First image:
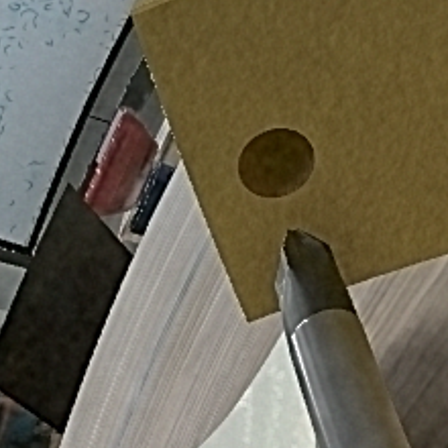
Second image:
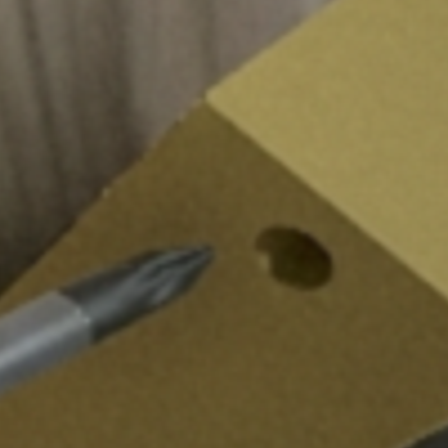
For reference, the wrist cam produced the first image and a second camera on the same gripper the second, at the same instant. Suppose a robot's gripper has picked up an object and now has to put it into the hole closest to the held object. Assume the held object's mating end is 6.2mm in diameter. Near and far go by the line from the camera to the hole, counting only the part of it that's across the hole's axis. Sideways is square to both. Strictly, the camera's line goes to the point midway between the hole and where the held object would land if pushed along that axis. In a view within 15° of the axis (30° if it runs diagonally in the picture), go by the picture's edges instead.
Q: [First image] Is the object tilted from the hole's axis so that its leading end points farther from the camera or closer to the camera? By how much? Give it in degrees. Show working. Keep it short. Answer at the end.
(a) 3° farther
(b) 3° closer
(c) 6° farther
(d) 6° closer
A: Leading end at [291, 233]
20 mm back along its center line: [340, 378]
If it were straight, that would be at [289, 362]
The difference has a component of 23.9 px farther from the camera
At about 10.73 px/mm, that's 23.9 / 10.73 = 2.2 mm
Its tail end leans asin(2.2 / 20) = 6° that way, so its leading end points closer to the camera
Answer: d
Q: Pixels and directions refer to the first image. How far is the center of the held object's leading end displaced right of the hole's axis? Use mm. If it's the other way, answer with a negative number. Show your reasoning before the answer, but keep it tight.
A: Leading end at [291, 233], hole at [276, 163]
Gap along the axis ≈ 5.1 mm
Pushed straight in, it lands at [293, 207]
Its miss has a component of 20.0 px right
Scale that way ≈ 10.84 px/mm
Offset = 20.0 / 10.84 = 1.8 mm
Answer: 1.8
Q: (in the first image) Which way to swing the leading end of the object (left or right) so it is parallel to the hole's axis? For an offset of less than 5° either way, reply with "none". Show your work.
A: Leading end at [291, 233]
20 mm back along its center line: [340, 378]
If it were straight, that would be at [289, 362]
The difference has a component of 51.6 px right
At about 12.92 px/mm, that's 51.6 / 12.92 = 4.0 mm
Its tail end leans asin(4.0 / 20) = 12° that way, so its leading end points left
Answer: Right
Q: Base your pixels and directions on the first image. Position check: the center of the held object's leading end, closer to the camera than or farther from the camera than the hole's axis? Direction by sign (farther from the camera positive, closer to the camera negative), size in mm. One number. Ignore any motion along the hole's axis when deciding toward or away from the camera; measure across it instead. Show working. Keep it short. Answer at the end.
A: The first image: leading end at [291, 233], hole at [276, 163]
The second image: leading end at [210, 249], hole at [292, 258]
Let g be the gap along the axis, d the offset away from the first image's camera, and s the offset to the right in the first image
s ≈ 1.8 mm
In the first image it looks 6.3 mm out along the axis: 0.43 g + 0.9 d - 0.02 s = 6.3
In the second image it looks 3.8 mm out along the axis: 0.73 g - 0.23 d + 0.64 s = 3.8
Solving: g = 5.1 mm, d = 4.6 mm
Answer: 4.6
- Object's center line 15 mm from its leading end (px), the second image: [68, 320]
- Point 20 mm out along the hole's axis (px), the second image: [145, 371]
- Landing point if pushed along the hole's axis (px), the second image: [247, 221]
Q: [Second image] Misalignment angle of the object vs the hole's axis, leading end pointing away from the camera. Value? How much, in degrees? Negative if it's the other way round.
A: -9
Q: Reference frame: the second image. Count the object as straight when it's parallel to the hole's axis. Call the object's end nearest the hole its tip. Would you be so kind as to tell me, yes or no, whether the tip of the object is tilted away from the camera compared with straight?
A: No
